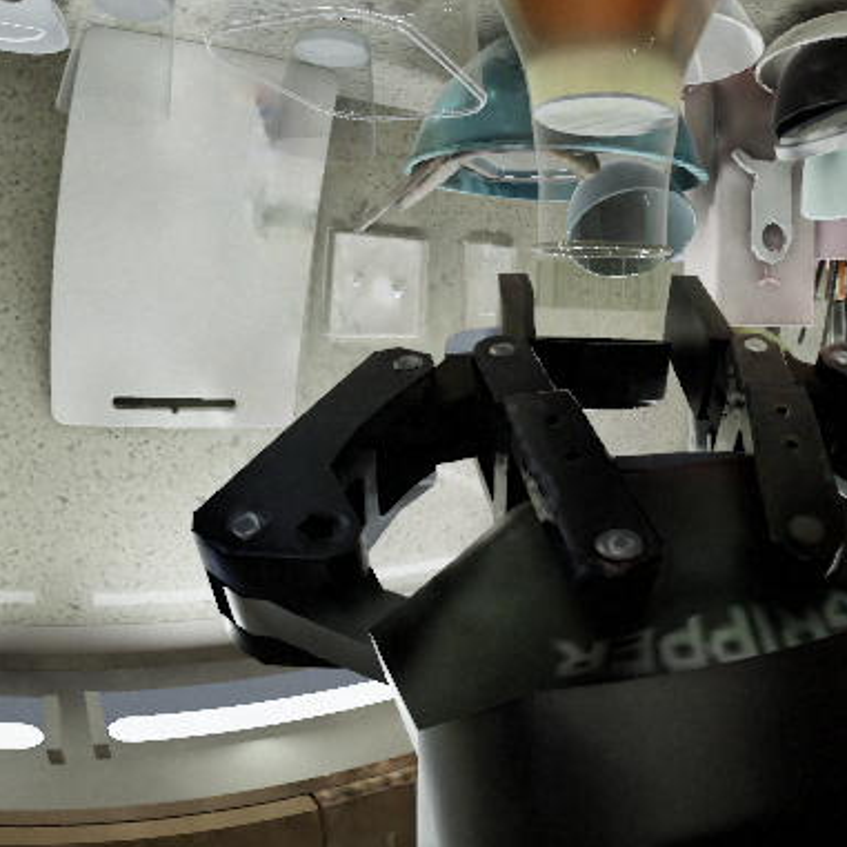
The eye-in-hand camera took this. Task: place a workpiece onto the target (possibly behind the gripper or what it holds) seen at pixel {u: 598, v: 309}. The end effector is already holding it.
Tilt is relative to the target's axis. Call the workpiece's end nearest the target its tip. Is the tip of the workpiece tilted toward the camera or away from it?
away
